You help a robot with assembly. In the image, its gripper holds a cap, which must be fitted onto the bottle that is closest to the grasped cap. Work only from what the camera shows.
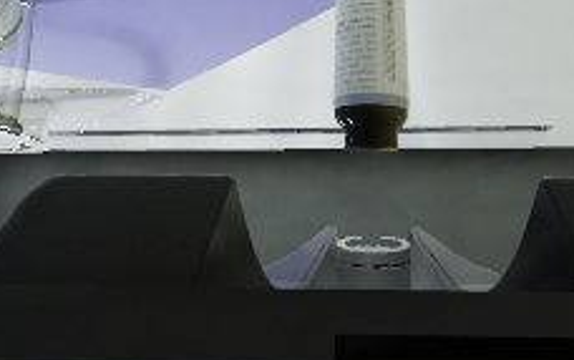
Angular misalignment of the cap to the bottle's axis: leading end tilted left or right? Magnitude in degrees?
0°
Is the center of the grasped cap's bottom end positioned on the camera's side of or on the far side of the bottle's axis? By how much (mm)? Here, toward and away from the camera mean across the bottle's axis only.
Can't tell exactly from this view: somewhere between 15.0 mm to the camera's side and 11.0 mm to the far side. I'd look again from closer, or from another side.
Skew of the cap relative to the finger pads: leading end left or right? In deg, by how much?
0°
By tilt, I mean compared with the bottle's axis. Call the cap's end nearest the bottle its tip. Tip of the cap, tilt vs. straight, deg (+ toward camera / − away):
9°
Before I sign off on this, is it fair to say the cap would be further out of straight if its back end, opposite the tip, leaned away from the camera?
Yes
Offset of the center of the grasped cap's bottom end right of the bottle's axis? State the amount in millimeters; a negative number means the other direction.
0.4
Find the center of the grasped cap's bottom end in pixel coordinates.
x=373, y=243
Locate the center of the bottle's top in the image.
x=371, y=148
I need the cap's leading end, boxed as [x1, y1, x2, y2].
[335, 235, 411, 252]
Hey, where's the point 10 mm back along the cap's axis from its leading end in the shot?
x=373, y=285
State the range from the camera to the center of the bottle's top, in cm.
16.6 cm
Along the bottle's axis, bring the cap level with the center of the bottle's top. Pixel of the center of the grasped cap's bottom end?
x=372, y=149
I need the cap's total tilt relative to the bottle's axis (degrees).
9°
